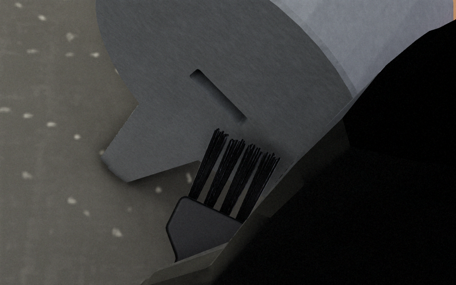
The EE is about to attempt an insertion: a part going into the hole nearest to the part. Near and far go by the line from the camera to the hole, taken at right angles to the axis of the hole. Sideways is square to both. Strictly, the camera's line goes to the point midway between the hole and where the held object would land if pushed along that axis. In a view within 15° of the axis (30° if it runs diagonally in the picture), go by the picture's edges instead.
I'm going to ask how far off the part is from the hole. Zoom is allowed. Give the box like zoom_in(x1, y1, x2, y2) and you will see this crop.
zoom_in(100, 30, 350, 280)
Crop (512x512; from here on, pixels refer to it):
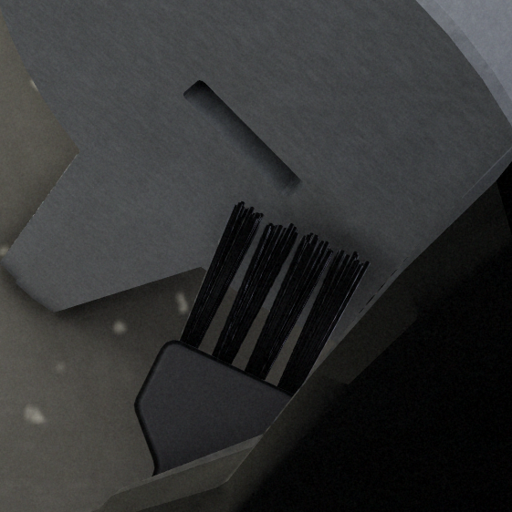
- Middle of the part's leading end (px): (304, 228)
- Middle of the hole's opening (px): (243, 140)
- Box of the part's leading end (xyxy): [238, 195, 372, 261]
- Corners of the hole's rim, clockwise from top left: (181, 95), (200, 78), (308, 186), (284, 198)
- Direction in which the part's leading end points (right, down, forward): [0.42, -0.87, 0.25]
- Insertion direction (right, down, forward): [0.57, -0.69, 0.44]
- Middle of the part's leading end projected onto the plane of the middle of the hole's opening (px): (332, 192)
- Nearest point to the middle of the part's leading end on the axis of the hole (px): (214, 173)
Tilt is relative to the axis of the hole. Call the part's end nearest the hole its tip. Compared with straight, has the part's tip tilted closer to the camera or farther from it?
Closer to the camera.
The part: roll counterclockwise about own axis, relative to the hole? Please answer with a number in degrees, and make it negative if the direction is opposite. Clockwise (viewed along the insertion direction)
19.9
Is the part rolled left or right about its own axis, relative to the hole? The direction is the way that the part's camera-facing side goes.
Left
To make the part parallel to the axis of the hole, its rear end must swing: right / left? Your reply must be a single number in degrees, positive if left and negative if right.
13.3
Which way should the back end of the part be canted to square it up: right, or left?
It should be canted left.
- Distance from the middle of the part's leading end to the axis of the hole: 9 mm
